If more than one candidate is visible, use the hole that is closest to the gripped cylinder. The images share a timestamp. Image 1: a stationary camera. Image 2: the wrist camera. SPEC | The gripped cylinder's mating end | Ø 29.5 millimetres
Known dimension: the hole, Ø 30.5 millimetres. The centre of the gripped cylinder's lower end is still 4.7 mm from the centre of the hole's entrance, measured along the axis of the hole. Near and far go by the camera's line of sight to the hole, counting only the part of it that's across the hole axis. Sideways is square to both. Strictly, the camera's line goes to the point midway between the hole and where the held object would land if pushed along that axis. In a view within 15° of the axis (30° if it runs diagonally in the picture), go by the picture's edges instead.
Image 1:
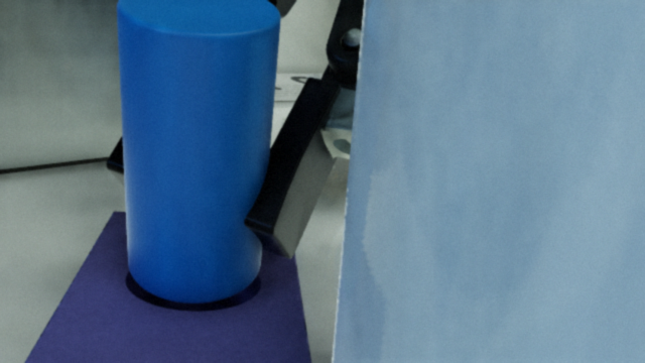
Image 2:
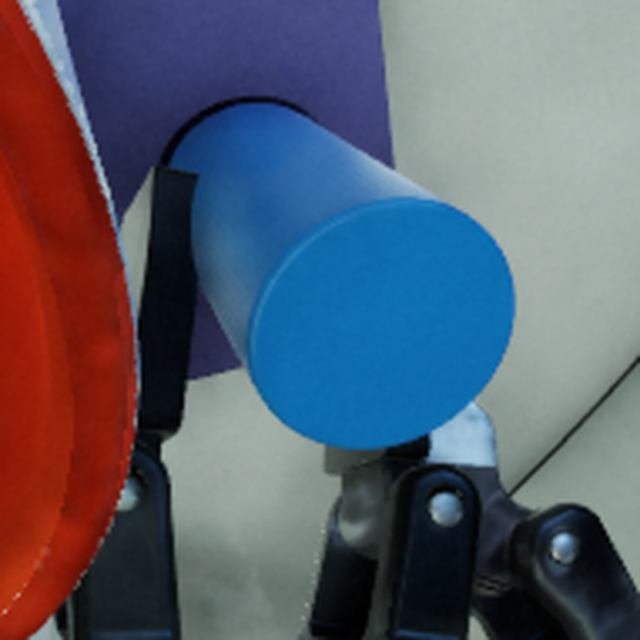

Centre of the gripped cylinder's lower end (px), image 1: [195, 261]
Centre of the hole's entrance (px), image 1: [194, 279]
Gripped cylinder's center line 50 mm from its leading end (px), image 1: [201, 52]
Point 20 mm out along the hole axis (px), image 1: [200, 197]
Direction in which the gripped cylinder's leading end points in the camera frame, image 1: [-0.12, 0.85, 0.51]
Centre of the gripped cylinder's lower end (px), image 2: [253, 189]
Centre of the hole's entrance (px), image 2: [246, 177]
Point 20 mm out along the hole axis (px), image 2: [281, 241]
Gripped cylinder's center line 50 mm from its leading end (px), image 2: [358, 303]
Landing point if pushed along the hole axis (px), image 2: [246, 176]
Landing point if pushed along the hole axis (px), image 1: [194, 280]
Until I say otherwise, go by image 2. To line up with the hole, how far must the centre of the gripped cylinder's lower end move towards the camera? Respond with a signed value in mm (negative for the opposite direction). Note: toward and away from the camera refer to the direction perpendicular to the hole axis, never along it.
-0.3
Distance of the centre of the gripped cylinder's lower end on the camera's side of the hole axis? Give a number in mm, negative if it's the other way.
0.3
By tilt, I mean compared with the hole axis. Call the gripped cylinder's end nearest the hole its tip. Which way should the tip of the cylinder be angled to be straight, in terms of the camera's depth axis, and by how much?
Toward the camera, 14°
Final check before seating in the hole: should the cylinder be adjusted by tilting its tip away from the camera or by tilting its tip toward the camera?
It should be adjusted by tilting its tip 14° toward the camera.
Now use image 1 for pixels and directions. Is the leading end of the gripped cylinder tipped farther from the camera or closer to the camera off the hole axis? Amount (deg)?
Farther, 15 degrees
